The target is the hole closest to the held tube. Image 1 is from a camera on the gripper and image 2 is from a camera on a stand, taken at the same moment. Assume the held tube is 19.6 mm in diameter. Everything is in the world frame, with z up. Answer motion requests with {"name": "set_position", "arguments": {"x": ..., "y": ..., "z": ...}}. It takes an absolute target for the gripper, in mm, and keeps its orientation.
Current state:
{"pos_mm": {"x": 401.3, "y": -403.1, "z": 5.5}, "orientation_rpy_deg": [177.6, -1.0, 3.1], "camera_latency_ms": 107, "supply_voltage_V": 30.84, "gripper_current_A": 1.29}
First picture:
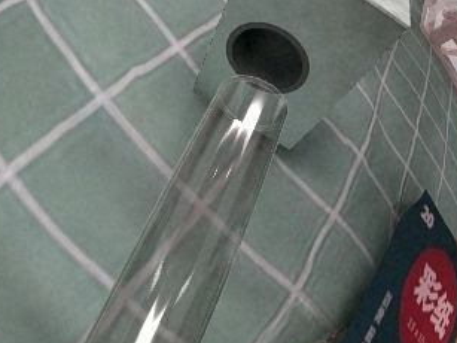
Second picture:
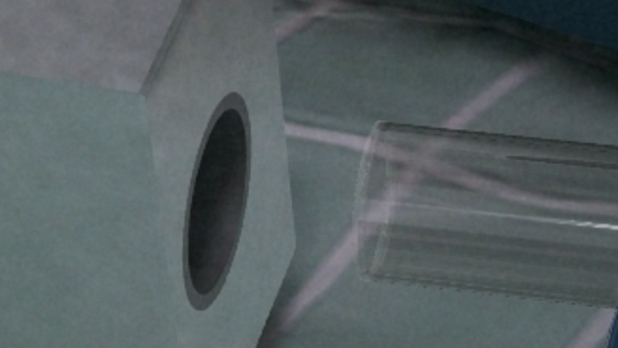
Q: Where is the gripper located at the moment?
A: {"x": 401.3, "y": -403.1, "z": 5.5}
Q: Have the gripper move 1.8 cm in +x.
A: {"name": "set_position", "arguments": {"x": 419.3, "y": -403.1, "z": 5.5}}
